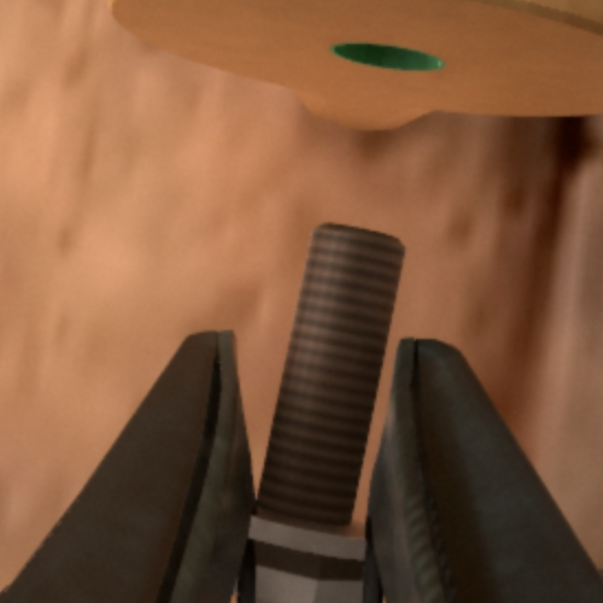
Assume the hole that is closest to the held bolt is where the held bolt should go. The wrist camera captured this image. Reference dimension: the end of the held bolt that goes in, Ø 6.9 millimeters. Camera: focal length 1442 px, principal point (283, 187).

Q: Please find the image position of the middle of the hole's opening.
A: (387, 57)
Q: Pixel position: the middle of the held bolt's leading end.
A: (360, 230)
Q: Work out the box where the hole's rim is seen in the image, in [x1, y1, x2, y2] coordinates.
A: [334, 43, 440, 69]
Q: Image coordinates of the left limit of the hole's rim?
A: (333, 49)
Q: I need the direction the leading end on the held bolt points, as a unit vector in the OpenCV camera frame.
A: [0.20, -0.97, 0.10]
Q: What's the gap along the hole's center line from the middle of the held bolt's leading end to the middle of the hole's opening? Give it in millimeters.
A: 13.1 mm
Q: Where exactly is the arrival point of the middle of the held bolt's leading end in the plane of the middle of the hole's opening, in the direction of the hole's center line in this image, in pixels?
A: (386, 51)
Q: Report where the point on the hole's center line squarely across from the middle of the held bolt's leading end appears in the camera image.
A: (361, 233)
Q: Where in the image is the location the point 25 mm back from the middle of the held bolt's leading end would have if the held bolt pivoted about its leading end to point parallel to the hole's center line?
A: (308, 585)
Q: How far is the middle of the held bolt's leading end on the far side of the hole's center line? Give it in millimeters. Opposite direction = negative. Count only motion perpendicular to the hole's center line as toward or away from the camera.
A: -1.9
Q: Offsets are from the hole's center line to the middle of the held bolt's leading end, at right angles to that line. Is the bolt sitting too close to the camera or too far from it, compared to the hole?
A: Too close
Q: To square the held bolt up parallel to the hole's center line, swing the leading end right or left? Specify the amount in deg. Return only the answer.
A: Left, 3 degrees
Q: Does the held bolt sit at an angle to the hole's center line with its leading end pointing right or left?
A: Right
